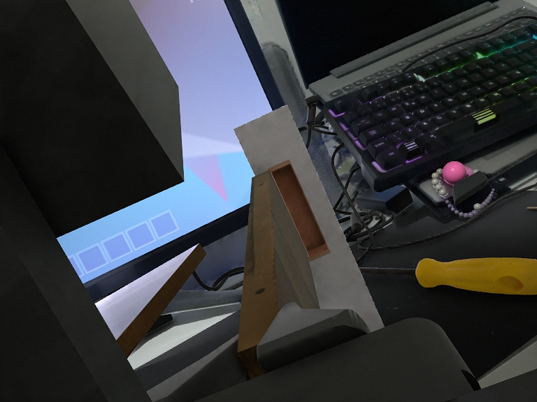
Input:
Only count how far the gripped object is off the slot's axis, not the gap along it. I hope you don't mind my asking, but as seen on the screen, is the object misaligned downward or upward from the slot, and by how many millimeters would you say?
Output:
Downward, 1 mm

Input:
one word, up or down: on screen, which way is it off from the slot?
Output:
down

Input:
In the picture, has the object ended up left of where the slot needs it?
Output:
Yes

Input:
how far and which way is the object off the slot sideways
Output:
14 mm left

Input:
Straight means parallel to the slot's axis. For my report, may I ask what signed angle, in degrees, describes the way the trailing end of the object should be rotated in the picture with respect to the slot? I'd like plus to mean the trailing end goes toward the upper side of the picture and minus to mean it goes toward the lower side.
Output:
+6°

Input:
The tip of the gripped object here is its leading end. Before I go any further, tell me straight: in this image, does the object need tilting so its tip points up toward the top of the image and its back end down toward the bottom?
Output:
No

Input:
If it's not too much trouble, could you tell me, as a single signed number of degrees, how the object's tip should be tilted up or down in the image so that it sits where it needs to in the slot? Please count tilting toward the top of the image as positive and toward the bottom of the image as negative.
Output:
-6°
